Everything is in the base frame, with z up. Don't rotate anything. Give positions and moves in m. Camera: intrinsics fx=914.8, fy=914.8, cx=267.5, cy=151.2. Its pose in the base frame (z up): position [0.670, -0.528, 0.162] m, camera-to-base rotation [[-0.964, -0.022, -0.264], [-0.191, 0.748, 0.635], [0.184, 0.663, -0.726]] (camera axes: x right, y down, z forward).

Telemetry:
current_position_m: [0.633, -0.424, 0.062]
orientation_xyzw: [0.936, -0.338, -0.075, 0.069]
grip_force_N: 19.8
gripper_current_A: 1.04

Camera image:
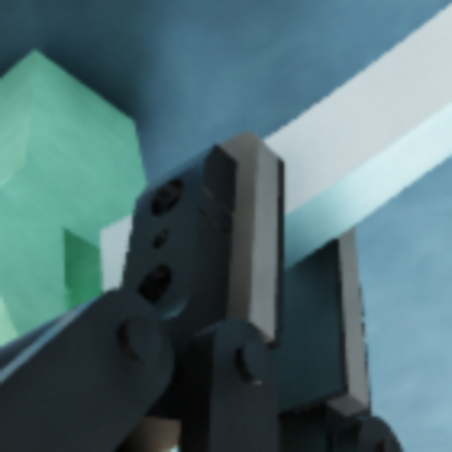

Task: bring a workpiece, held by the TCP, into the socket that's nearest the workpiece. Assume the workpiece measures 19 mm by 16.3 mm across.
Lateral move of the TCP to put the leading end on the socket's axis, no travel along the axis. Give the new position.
[0.636, -0.426, 0.061]
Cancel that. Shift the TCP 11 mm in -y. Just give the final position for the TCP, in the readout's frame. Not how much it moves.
[0.633, -0.435, 0.062]
